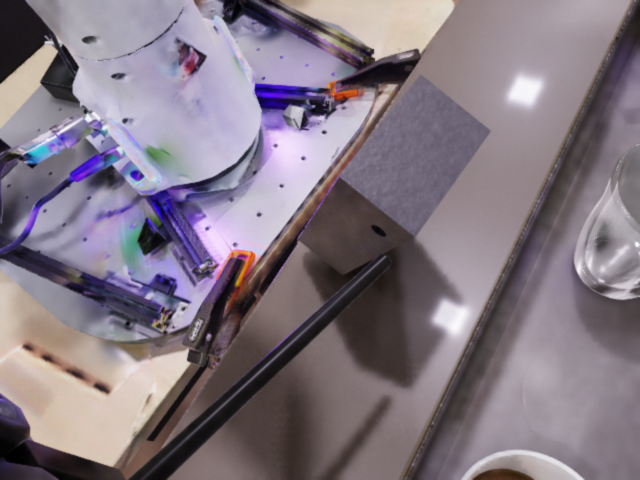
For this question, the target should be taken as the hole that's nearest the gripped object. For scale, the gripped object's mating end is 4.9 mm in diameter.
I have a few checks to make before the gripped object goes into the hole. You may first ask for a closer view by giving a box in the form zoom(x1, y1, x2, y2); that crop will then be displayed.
zoom(330, 190, 470, 330)
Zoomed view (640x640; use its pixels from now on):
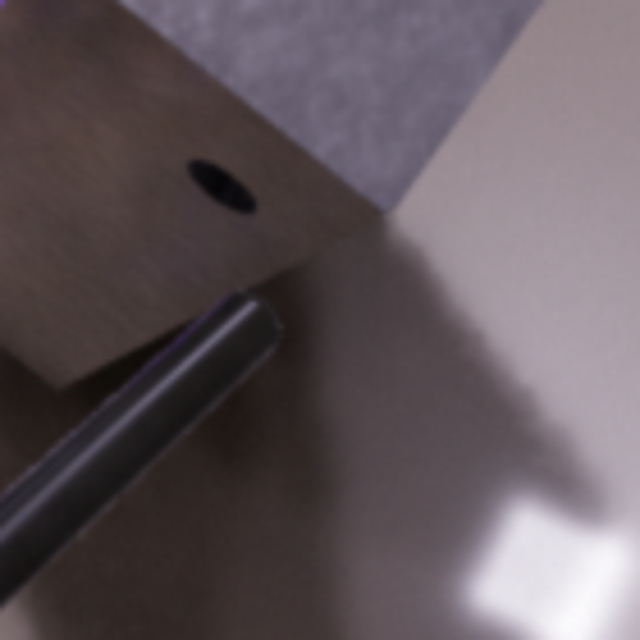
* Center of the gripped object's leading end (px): (259, 313)
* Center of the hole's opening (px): (221, 187)
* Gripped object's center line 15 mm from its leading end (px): (103, 457)
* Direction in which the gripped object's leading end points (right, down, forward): [0.70, -0.57, 0.43]
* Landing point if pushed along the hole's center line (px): (328, 217)
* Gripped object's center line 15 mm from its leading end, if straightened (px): (125, 498)
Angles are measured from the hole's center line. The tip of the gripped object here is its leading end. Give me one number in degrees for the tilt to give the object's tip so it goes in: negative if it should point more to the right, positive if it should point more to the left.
+10.1°
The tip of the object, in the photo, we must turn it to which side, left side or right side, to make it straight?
left
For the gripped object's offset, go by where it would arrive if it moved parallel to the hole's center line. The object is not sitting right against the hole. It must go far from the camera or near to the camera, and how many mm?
Far from the camera, by 7 mm.
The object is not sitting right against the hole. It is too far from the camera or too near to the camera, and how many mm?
Too near to the camera, by 7 mm.
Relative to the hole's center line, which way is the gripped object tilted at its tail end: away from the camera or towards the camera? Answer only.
Towards
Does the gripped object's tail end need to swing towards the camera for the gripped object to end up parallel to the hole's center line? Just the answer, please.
No
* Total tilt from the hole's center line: 15.4°
